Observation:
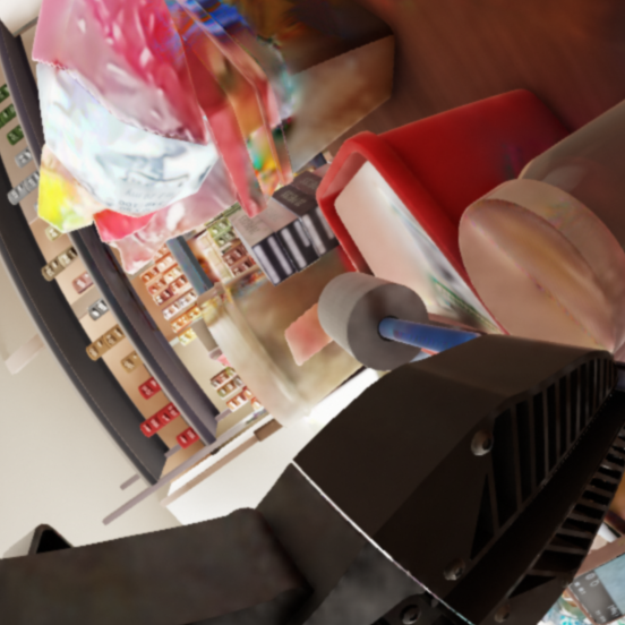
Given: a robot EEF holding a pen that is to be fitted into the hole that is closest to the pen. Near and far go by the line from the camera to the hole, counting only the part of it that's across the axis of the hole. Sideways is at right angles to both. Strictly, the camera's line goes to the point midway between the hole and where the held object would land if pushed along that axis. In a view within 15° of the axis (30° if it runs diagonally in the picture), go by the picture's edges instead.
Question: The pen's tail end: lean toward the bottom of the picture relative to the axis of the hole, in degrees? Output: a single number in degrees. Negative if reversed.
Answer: -8
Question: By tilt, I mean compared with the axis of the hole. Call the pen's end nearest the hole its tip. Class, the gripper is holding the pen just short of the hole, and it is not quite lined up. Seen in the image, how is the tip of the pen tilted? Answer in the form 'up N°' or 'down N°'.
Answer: down 8°
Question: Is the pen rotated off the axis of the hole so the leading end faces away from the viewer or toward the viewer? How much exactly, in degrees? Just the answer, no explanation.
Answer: toward, 4°
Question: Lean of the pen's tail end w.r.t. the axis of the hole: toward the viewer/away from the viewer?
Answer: away
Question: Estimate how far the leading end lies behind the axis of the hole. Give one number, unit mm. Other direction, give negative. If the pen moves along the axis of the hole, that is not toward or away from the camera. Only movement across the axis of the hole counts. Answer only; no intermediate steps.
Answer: -2.8
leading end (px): [384, 326]
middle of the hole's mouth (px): [389, 328]
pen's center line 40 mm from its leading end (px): [447, 341]
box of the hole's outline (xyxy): [377, 315, 401, 341]
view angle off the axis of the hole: 27°
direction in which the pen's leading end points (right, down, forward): [-0.57, -0.01, 0.82]
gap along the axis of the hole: 0.9 mm
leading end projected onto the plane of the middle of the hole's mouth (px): [383, 326]
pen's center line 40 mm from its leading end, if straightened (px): [433, 353]
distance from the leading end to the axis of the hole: 2.9 mm
